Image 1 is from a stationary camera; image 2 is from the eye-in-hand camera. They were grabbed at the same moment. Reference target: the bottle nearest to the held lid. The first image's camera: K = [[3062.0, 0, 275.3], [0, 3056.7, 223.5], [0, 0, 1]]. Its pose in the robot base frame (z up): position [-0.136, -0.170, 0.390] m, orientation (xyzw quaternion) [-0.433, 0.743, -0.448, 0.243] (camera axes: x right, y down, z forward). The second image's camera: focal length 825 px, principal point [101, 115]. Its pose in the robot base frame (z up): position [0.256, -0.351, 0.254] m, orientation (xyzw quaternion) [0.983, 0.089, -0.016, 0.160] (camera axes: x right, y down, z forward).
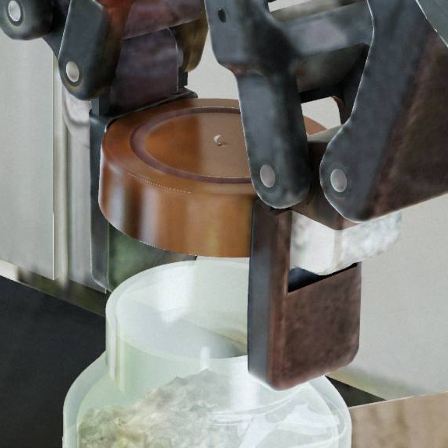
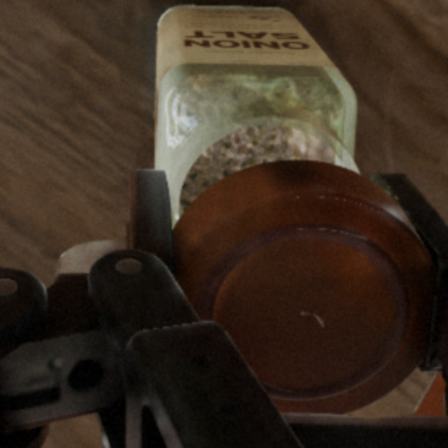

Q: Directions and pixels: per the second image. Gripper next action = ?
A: Swing the held lid's tail end 4° toward the camera, pivoting on its leading end. Move the held lid 3.7 mm toward the camera. Then slide it straight on.
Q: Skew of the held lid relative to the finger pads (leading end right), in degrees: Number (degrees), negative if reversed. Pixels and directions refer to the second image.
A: 0
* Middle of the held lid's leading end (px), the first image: [219, 204]
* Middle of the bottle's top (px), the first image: [209, 310]
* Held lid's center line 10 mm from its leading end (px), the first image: [222, 155]
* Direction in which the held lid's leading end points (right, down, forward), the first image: [-0.06, 0.90, 0.42]
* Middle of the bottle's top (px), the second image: [266, 208]
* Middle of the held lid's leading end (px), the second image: [289, 274]
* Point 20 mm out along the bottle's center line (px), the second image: [280, 255]
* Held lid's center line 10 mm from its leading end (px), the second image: [300, 308]
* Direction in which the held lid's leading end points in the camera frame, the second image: [0.03, -0.37, 0.93]
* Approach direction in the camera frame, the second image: [0.06, -0.31, 0.95]
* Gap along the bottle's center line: 20.6 mm
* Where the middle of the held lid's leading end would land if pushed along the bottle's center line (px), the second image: [273, 223]
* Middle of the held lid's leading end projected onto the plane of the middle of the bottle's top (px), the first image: [217, 301]
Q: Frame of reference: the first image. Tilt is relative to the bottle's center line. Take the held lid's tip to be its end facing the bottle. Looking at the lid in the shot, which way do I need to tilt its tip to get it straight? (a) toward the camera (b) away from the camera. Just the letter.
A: b
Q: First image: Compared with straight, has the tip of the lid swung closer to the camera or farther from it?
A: closer
